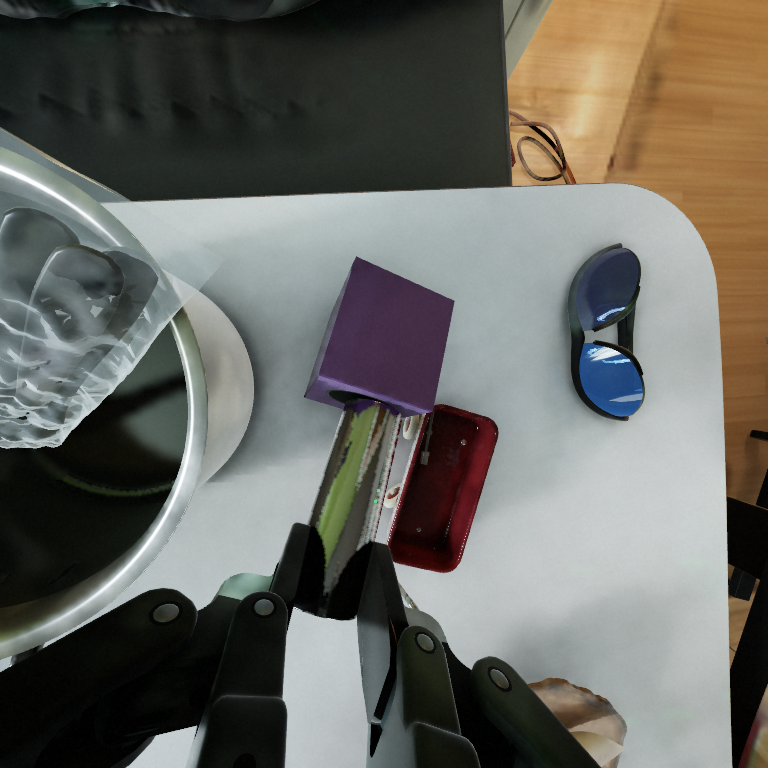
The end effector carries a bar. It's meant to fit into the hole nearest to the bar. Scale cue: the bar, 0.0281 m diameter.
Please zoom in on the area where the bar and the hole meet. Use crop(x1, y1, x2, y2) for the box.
crop(210, 280, 590, 660)
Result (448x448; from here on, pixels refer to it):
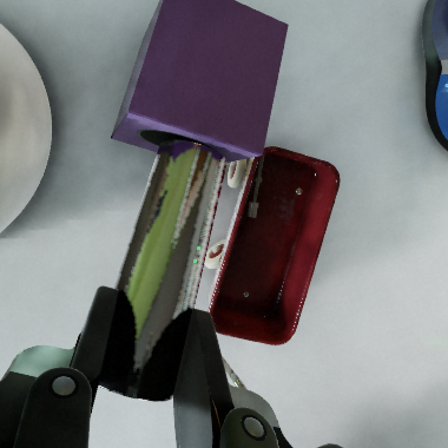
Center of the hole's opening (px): (177, 143)
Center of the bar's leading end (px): (193, 155)
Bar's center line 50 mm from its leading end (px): (156, 287)
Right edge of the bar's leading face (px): (226, 164)
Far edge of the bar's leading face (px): (189, 165)
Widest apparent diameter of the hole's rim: 78 px
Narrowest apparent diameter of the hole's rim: 16 px
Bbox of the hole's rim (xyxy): [139, 130, 215, 155]
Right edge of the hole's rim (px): (215, 153)
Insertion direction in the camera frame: [0.23, -0.93, 0.28]
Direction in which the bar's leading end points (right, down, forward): [0.24, -0.87, 0.43]
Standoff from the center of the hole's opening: 3.5 mm
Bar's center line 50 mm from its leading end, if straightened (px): (159, 286)
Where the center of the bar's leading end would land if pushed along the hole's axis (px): (195, 147)
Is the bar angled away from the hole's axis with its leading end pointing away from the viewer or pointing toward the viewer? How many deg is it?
Away, 10°
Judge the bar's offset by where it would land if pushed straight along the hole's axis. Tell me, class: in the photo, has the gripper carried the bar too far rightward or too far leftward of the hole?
It has carried it too far rightward.
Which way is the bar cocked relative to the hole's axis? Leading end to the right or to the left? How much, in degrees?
Right, 1°
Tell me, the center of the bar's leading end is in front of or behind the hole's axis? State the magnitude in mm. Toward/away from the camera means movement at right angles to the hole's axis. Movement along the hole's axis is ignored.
Can't tell exactly from this view: probably between 6.0 mm in front and 5.0 mm behind. I'd look again from closer, or from another side.
